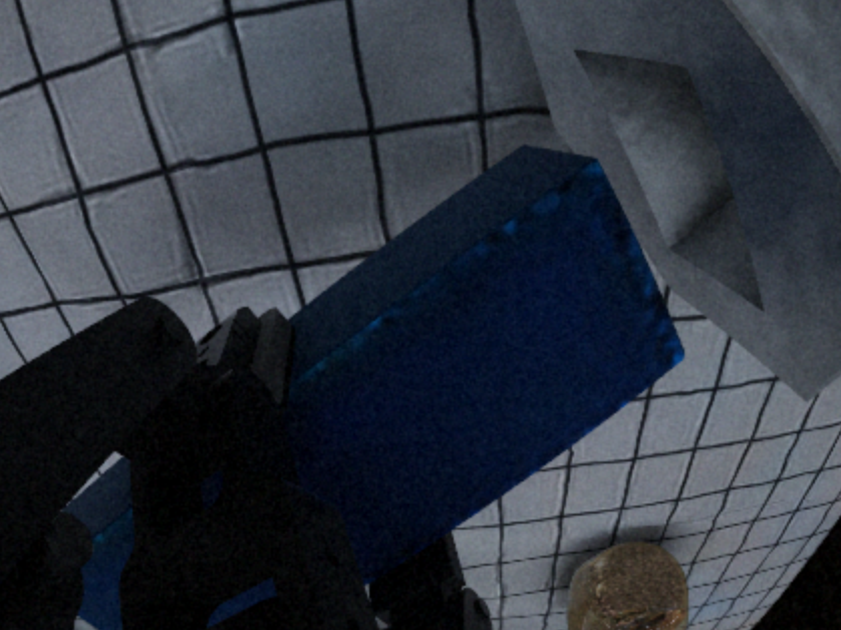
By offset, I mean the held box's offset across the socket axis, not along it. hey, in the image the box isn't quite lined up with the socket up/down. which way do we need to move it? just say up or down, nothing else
up
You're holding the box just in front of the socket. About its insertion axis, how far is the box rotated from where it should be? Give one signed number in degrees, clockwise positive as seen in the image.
-6.9°
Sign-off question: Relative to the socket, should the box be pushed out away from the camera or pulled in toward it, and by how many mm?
In toward the camera, 25 mm
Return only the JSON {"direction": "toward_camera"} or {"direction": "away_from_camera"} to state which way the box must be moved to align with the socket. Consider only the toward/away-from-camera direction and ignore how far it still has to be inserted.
{"direction": "toward_camera"}
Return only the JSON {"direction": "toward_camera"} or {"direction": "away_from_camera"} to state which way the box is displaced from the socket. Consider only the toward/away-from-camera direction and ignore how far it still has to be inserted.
{"direction": "away_from_camera"}
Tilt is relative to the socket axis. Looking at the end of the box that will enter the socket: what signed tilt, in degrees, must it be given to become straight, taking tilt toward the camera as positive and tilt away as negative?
4.3°
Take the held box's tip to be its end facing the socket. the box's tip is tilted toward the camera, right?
no
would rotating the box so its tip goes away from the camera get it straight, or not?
no
